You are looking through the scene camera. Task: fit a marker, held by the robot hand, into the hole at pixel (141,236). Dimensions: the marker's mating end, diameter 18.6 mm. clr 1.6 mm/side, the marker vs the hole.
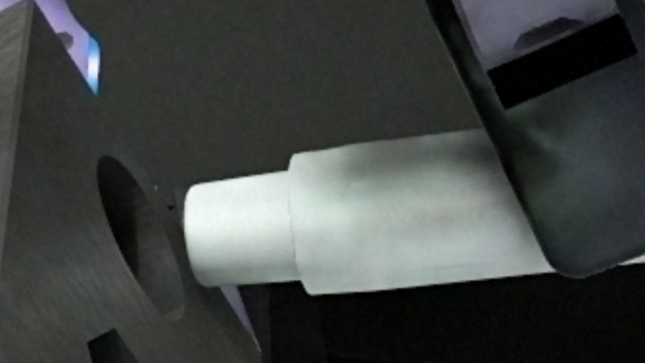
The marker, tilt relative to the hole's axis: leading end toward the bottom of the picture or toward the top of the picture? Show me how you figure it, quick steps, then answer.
Leading end at (194, 236)
30 mm back along its center line: (428, 209)
If it were straight, that would be at (407, 138)
The difference has a component of 73.4 px toward the bottom of the picture
At about 8.06 px/mm, that's 73.4 / 8.06 = 9.1 mm
Its back end leans asin(9.1 / 30) = 18° that way, so its leading end points toward the top of the picture
Answer: up
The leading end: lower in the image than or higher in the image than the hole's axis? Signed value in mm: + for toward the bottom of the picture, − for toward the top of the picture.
2.8
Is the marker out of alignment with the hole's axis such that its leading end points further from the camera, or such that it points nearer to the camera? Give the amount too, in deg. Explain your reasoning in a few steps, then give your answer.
If it were straight, the marker would be seen about 76° from end-on
It's seen about 77° from end-on
Its back end leans 77 - 76 = 1° further from the camera, so its leading end points nearer to the camera
Answer: nearer, 1°
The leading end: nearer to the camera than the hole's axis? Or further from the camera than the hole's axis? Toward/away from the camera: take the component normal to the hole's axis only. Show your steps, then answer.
Leading end at (194, 236), hole at (141, 236)
Gap along the axis ≈ 2.2 mm
Pushed straight in, it lands at (179, 243)
Its miss has a component of 31.5 px further from the camera
Scale that way ≈ 2.09 px/mm
Offset = 31.5 / 2.09 = 15.1 mm
Answer: further
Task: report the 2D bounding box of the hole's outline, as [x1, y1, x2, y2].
[97, 154, 184, 319]
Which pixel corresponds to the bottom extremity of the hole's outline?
(179, 319)
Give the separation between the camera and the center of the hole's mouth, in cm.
24.8 cm
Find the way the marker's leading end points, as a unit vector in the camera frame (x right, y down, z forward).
[-0.97, 0.12, 0.23]
